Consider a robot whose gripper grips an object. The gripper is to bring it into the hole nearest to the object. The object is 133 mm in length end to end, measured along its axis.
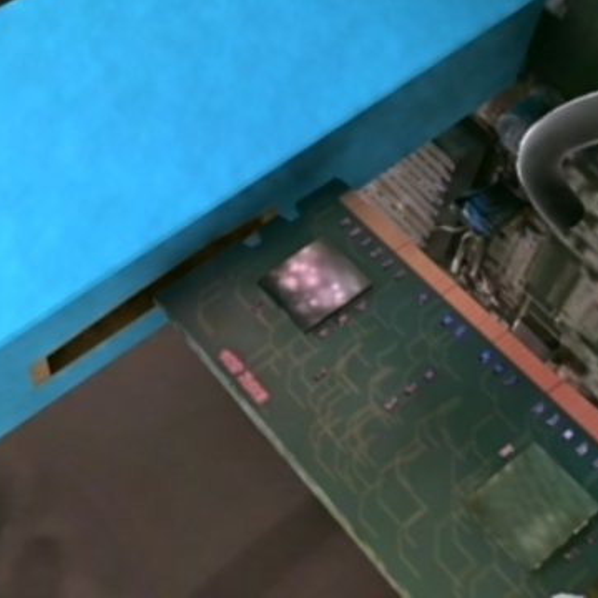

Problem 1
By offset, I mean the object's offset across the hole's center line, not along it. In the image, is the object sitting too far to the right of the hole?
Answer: Yes
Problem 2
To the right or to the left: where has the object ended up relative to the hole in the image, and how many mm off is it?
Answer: To the right, 13 mm
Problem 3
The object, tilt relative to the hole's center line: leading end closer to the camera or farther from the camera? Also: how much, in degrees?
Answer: 7° farther
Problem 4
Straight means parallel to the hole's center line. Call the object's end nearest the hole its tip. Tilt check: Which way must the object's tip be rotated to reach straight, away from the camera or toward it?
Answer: The tip must be rotated 7° toward the camera.
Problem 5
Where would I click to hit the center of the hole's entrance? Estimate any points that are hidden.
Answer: (160, 290)
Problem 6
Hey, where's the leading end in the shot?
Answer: (249, 235)
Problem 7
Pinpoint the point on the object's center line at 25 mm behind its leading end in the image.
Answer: (377, 369)
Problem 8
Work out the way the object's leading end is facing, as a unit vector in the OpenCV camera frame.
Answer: [-0.60, -0.58, 0.56]
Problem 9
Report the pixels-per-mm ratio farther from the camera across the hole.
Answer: 3.0
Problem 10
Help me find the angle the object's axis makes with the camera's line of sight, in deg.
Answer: 61
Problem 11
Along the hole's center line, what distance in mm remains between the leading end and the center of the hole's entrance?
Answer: 2 mm
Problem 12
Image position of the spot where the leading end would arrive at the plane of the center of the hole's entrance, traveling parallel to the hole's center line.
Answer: (239, 225)
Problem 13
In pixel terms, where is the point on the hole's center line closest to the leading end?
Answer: (169, 301)
